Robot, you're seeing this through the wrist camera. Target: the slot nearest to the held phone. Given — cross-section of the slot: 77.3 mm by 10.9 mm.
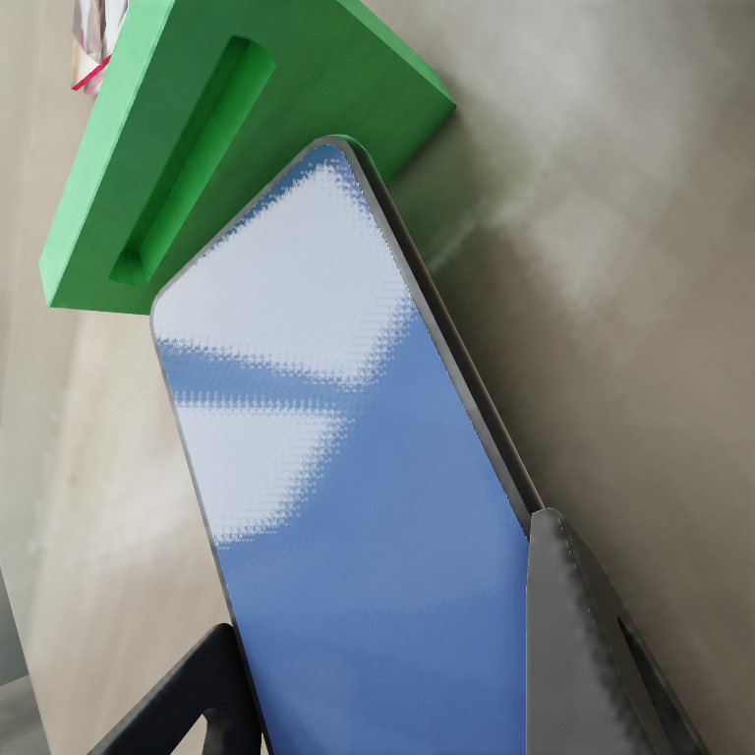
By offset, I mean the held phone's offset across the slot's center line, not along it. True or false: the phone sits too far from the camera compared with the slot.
True

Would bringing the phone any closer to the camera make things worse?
No

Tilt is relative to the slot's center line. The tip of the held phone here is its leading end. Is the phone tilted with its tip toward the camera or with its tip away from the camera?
It's tilted 2° with its tip toward the camera.

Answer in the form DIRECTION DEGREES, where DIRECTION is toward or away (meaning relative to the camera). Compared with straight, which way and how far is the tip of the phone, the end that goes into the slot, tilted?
toward 2

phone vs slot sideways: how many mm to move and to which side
10 mm, left

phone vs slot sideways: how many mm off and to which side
10 mm, right

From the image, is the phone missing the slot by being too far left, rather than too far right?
No

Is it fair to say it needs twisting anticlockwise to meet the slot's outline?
Yes

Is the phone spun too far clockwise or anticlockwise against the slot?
clockwise
